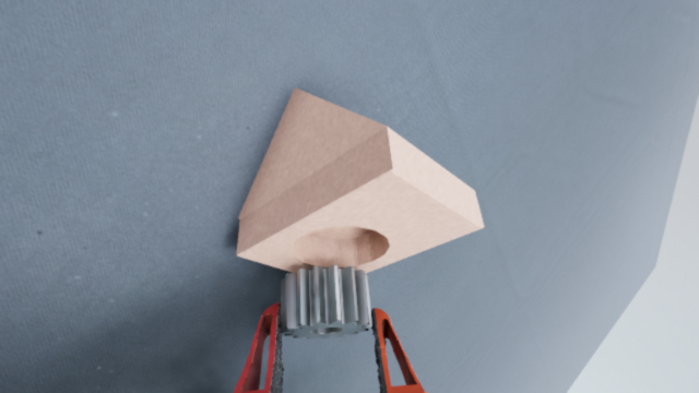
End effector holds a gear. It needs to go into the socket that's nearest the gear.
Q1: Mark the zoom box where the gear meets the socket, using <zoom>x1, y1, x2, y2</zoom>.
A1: <zoom>220, 180, 400, 360</zoom>
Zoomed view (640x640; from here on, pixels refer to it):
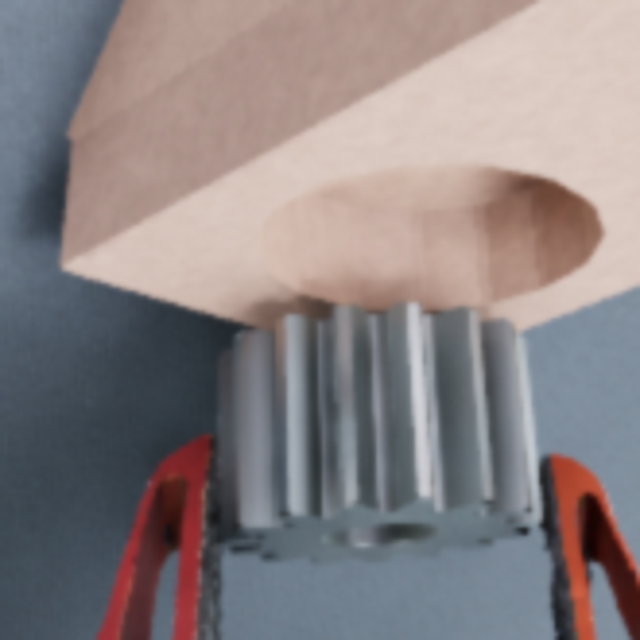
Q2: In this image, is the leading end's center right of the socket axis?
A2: No
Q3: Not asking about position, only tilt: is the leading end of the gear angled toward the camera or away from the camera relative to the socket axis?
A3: Toward
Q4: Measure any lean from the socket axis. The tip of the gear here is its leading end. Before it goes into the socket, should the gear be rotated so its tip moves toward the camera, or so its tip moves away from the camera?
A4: It should be rotated so its tip moves away from the camera.
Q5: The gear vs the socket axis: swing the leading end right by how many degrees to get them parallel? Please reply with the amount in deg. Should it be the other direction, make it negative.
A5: 1
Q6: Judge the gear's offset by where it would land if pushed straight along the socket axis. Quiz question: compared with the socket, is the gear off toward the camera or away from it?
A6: Away from it
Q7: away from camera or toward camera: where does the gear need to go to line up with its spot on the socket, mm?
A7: toward camera, 28.8 mm
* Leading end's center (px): [373, 350]
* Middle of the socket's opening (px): [430, 245]
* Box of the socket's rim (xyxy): [255, 164, 604, 310]
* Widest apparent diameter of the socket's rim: 349 px
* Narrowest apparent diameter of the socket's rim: 145 px
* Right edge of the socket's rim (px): [603, 237]
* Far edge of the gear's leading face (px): [377, 391]
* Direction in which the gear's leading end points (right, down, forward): [-0.08, -0.88, 0.47]
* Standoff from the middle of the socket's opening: 2.6 mm
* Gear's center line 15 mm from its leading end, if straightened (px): [376, 456]
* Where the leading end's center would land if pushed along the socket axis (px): [372, 332]
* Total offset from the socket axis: 29.8 mm
